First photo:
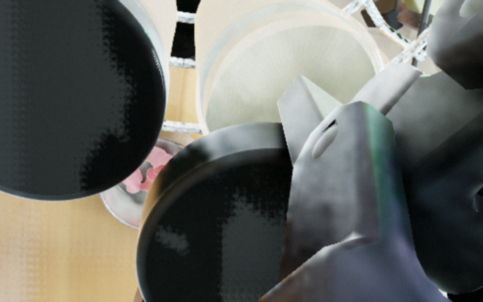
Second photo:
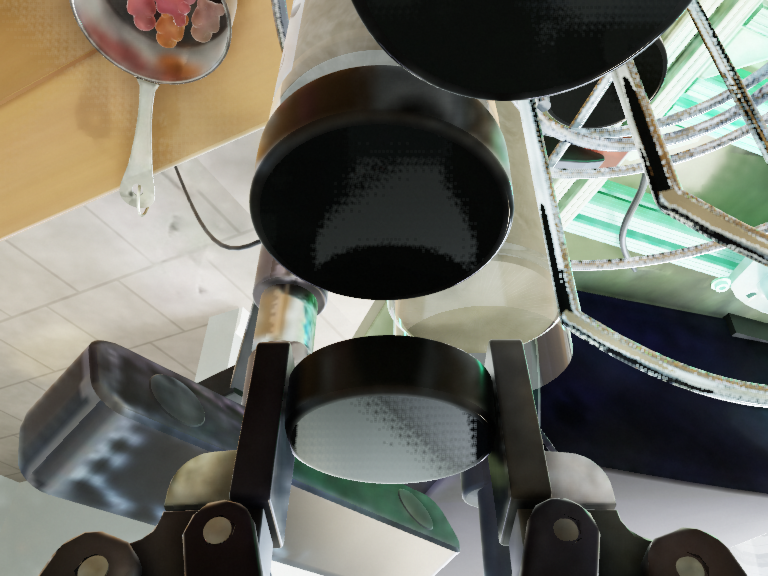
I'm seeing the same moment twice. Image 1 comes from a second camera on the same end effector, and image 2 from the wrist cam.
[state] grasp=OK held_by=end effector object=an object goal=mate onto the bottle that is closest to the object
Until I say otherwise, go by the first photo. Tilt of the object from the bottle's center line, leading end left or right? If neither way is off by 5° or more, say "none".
none
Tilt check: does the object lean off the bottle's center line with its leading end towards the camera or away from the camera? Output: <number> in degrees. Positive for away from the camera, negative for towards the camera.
+1
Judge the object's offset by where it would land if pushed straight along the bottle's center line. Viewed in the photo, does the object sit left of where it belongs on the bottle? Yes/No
Yes
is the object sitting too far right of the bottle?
no
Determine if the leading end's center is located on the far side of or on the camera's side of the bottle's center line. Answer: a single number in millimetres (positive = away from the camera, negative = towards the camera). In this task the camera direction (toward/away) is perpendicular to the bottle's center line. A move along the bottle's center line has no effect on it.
+14
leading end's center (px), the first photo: (257, 227)
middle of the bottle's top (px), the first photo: (294, 104)
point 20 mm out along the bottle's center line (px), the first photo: (315, 142)
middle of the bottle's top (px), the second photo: (478, 312)
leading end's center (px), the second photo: (390, 391)
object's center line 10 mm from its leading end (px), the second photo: (390, 433)
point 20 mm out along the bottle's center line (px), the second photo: (484, 386)
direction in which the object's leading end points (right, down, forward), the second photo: [0.01, -0.78, 0.62]
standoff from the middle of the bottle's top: 21 mm
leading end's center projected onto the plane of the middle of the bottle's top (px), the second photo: (391, 315)
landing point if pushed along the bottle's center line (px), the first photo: (246, 177)
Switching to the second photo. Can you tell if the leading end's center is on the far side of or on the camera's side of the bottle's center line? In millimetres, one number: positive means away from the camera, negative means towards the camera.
0
